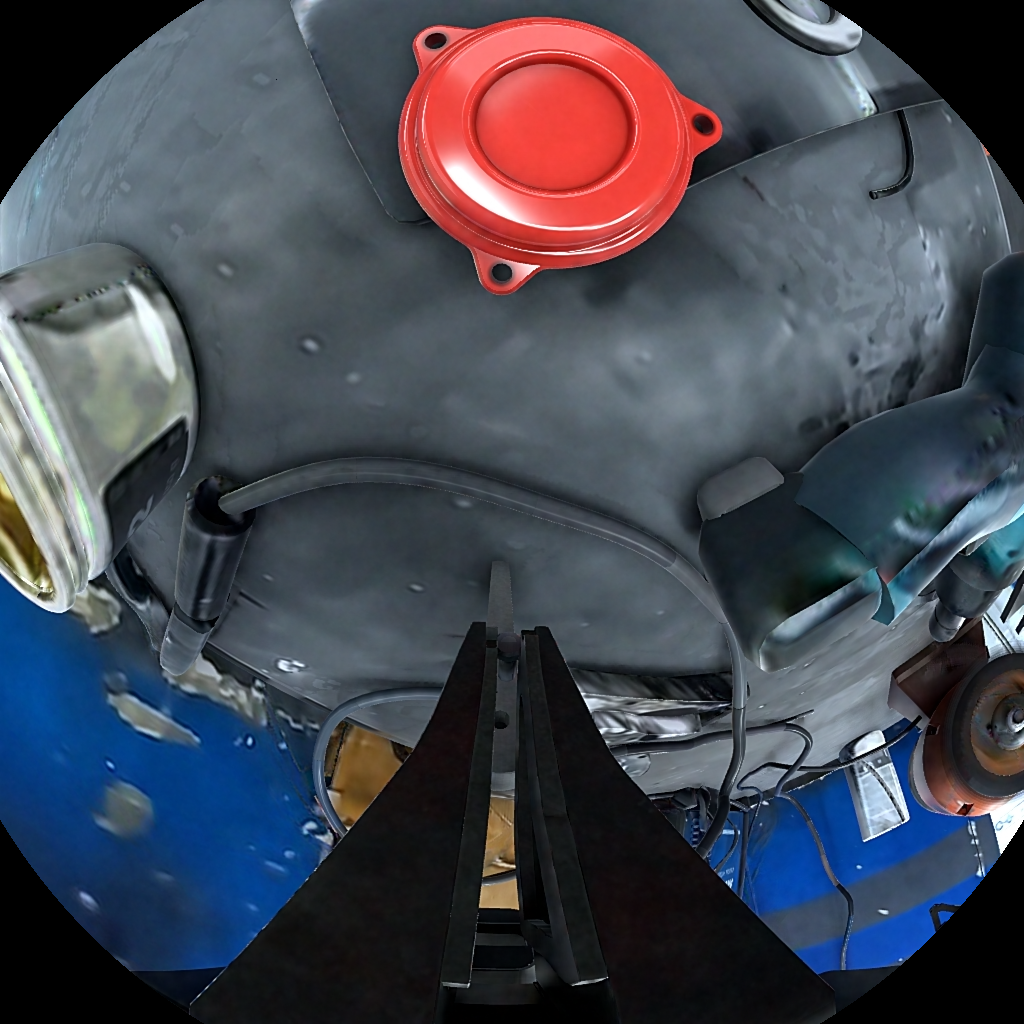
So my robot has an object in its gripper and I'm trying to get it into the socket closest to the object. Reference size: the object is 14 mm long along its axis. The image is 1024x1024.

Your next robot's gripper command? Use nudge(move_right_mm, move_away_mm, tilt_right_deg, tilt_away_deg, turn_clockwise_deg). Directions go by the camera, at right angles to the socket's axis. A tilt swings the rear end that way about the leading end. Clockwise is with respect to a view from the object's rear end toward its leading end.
nudge(-0.7, -0.2, 1, -3, 0)

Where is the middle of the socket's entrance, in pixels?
(500, 719)

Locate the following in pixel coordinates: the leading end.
(506, 675)

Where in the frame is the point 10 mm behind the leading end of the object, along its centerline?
(508, 650)

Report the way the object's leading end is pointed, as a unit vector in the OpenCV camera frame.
[-0.04, 0.82, 0.57]

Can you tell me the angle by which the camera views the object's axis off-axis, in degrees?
33°

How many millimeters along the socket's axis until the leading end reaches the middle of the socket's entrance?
26.0 mm

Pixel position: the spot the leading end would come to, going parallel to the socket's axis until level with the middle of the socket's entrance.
(502, 719)
